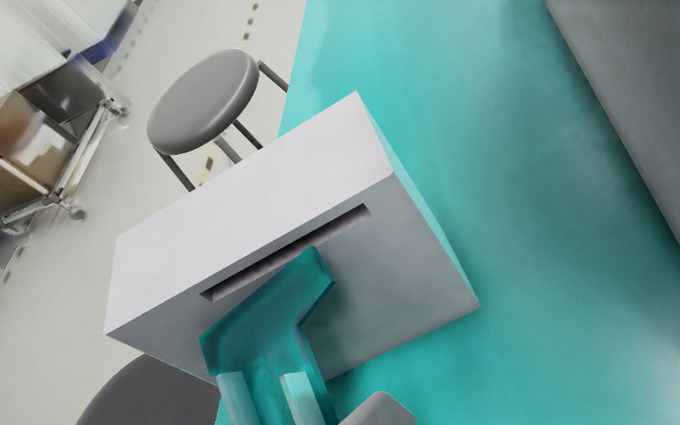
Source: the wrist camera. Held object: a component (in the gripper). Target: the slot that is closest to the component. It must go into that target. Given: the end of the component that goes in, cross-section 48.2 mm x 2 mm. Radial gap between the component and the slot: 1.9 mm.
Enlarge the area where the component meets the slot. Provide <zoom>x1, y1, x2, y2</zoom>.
<zoom>80, 5, 500, 425</zoom>
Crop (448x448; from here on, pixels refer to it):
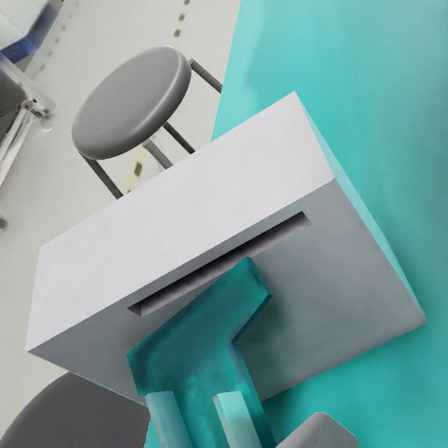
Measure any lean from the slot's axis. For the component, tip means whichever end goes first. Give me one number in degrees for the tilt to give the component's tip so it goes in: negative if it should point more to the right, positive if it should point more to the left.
-13°
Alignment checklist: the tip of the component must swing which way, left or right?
right
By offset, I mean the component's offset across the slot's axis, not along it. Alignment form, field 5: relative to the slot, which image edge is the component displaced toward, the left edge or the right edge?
Left edge
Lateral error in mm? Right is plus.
-9.6 mm
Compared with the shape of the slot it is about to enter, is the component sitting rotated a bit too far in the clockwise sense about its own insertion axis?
No
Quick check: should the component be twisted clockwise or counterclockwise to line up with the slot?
clockwise
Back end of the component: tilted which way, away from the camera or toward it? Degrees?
Away from the camera, 12°
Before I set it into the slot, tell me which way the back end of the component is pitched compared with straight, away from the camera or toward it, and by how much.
Away from the camera by 12°
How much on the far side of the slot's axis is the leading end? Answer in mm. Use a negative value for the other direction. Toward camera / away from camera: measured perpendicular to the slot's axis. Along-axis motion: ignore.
9.1
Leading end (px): (183, 306)
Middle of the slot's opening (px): (217, 267)
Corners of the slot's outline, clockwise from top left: (126, 308), (302, 210), (312, 224), (141, 317)
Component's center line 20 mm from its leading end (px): (211, 379)
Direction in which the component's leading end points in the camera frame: [-0.42, -0.77, 0.48]
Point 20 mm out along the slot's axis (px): (229, 334)
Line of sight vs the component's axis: 66 degrees
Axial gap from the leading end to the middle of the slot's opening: 3.6 mm
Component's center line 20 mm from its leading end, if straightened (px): (191, 377)
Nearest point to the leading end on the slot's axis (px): (219, 278)
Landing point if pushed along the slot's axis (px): (182, 295)
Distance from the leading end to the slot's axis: 13.2 mm
